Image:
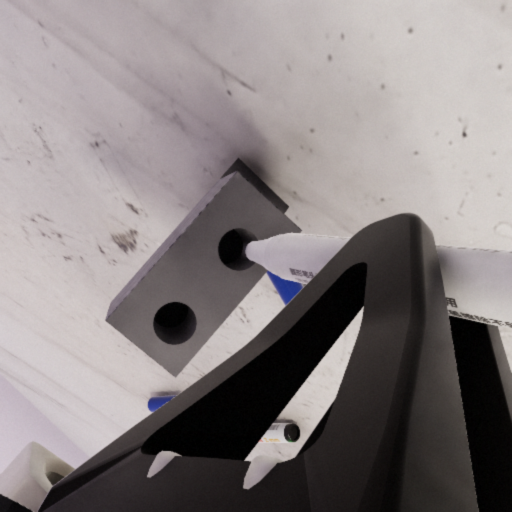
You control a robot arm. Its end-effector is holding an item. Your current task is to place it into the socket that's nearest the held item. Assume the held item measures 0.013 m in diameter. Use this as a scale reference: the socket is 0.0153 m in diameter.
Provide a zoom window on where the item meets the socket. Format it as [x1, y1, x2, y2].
[190, 140, 360, 310]
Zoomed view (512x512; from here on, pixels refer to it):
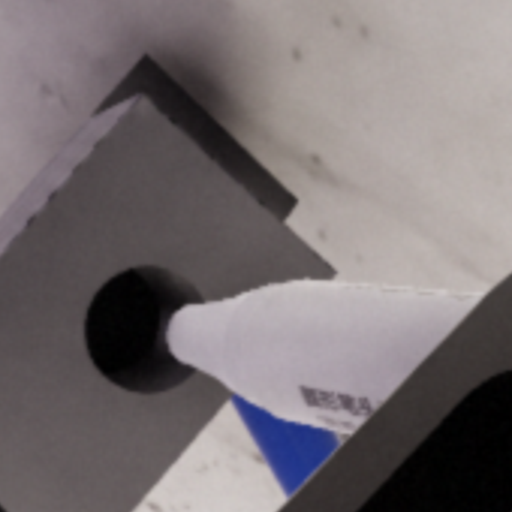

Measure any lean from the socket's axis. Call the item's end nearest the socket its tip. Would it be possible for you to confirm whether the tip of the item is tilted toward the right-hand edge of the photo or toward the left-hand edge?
It is tilted toward the left-hand edge.

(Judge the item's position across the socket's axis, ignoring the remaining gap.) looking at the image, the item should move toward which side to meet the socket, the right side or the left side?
the right side

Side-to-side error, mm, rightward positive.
-2.3 mm

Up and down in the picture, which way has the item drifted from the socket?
Up

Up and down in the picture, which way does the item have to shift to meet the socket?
Down
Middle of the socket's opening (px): (148, 329)
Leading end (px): (170, 330)
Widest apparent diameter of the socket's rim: 128 px
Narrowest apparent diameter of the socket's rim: 125 px
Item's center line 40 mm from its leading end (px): (379, 362)
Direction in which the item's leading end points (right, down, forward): [-0.46, -0.08, 0.88]

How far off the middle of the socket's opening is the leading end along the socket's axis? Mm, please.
Hard to tell from nearly end-on: probably 8 to 31 mm. A side view would help.
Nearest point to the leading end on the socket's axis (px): (191, 341)
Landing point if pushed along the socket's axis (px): (129, 320)
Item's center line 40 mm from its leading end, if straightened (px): (258, 353)
